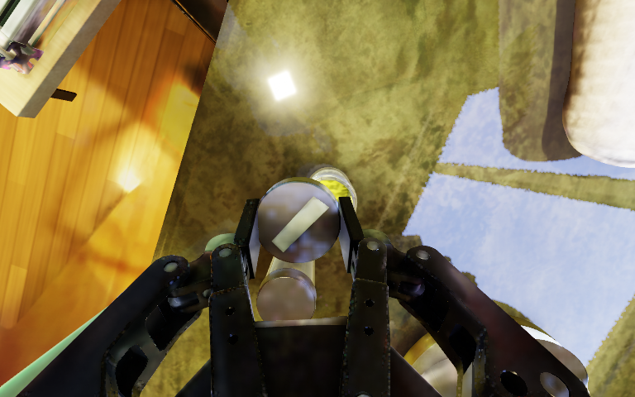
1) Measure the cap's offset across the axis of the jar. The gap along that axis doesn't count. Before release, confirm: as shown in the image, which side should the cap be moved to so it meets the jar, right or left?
Right

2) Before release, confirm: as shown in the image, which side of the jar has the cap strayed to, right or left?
Left
